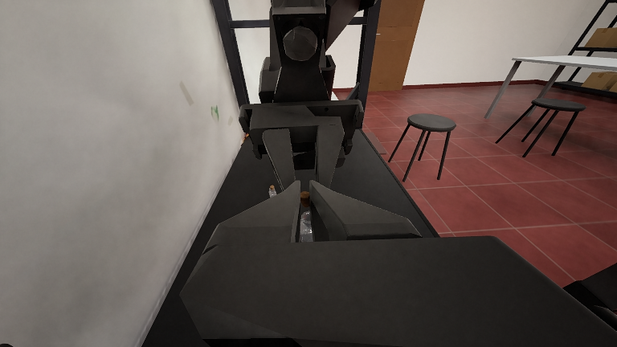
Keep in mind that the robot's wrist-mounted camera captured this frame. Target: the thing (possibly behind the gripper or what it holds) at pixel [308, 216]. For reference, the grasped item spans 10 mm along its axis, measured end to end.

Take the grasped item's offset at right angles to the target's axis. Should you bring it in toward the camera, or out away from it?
In toward the camera

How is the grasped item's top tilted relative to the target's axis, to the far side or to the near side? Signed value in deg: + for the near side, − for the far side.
-4

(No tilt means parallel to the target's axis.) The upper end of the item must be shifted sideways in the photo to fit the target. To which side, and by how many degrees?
Right, 7°

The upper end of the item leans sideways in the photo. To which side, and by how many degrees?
Left, 7°

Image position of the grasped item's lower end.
(306, 205)

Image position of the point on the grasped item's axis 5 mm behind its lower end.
(305, 200)

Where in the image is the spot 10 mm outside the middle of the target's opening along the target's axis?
(308, 206)

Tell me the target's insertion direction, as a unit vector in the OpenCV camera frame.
[0.03, 0.80, 0.60]

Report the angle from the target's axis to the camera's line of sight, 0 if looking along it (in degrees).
40°

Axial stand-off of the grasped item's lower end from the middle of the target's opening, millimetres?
4.0 mm

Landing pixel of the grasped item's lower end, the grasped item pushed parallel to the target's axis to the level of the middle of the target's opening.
(306, 209)
